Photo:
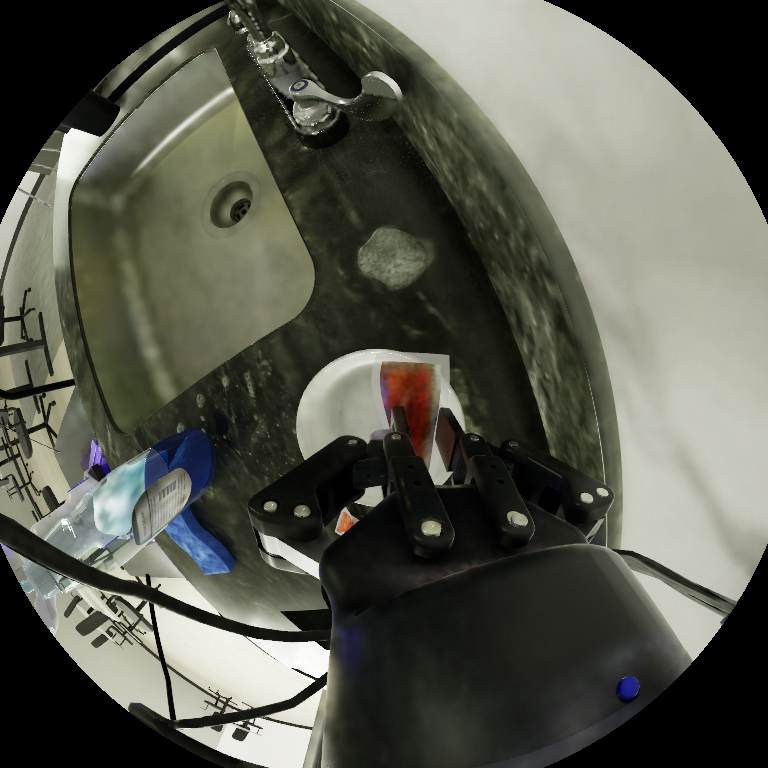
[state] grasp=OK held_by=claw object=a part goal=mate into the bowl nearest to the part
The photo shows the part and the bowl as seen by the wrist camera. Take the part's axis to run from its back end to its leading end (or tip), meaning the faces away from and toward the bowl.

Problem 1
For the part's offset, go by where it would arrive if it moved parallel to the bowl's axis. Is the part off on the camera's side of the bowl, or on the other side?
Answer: the camera's side
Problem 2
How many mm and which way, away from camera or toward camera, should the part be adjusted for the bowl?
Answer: 14.5 mm away from the camera.
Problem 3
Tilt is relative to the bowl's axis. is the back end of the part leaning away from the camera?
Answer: no
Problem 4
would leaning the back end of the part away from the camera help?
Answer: yes
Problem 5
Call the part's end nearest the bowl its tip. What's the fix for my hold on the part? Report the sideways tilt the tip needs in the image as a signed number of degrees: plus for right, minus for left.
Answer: 6°
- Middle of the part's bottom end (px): [404, 429]
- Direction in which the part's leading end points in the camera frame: [-0.03, -0.12, 0.99]
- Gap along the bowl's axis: 14.5 mm
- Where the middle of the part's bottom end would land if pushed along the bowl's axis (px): [404, 421]
